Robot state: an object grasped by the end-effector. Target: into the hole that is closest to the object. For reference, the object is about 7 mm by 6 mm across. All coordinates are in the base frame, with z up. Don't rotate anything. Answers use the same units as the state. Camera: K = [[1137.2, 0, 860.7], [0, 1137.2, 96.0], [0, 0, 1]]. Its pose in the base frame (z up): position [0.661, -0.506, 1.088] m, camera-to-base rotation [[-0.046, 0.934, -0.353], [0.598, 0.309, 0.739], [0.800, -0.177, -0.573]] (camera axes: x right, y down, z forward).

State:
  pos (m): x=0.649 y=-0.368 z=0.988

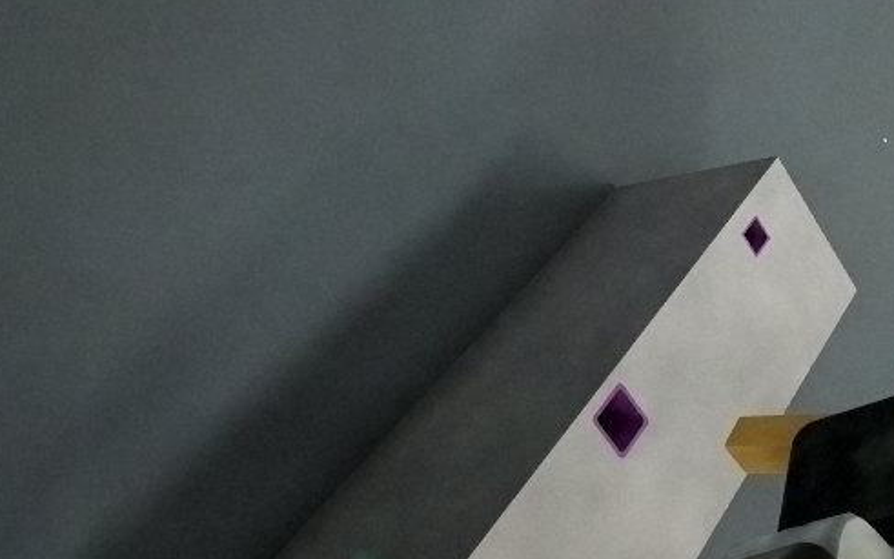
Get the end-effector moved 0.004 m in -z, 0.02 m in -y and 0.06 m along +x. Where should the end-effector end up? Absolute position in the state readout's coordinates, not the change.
x=0.709 y=-0.388 z=0.984

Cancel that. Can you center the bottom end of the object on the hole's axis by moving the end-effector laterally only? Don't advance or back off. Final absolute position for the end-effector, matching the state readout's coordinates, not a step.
x=0.645 y=-0.367 z=0.988
